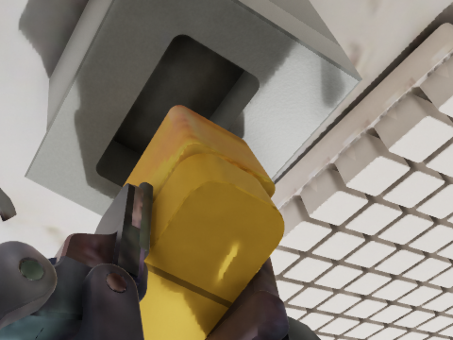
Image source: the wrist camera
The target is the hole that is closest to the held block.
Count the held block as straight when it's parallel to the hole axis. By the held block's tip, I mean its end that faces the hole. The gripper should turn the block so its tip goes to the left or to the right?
So the tip goes to the right.
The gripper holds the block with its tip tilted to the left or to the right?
The tip is tilted to the left.
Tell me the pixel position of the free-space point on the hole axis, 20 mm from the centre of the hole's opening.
(167, 158)
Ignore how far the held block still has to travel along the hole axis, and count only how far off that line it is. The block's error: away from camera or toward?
Away from the camera.
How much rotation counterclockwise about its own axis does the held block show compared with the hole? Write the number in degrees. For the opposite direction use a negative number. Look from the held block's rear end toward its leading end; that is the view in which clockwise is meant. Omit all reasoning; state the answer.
-1
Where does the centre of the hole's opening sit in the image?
(171, 130)
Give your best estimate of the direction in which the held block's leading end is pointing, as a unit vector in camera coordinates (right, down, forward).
[-0.05, -0.40, 0.91]
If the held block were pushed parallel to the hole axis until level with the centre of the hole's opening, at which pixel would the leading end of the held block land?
(169, 176)
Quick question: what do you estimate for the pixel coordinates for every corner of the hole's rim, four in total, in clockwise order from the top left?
(178, 29), (264, 82), (165, 210), (92, 171)
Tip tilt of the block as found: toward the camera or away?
As found, the tip is tilted 11° away from the camera.
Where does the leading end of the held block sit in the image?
(166, 195)
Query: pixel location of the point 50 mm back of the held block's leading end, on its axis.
(184, 271)
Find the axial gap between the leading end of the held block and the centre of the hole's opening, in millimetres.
12.7 mm
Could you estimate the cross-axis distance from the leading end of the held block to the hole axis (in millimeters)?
20.6 mm
